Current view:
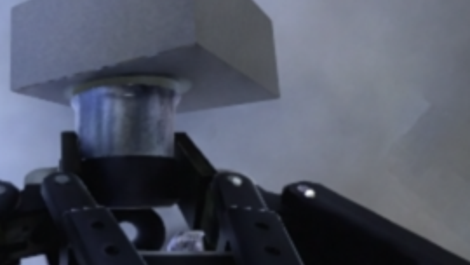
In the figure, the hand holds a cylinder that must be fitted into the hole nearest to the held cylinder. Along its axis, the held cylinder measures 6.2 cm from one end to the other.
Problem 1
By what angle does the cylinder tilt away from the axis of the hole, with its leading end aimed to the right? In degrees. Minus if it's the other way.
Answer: +1

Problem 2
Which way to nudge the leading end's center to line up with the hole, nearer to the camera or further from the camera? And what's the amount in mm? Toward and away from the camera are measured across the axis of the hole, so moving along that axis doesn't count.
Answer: Can't tell exactly from this view: probably between 4.0 mm nearer and 9.0 mm further. A closer look or another angle would help.

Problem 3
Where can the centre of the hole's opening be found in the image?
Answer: [124, 91]

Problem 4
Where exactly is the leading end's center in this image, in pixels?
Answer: [124, 100]

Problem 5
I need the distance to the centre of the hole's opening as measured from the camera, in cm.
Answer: 17.8 cm

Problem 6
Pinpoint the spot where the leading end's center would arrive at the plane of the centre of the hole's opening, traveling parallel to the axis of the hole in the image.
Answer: [123, 87]
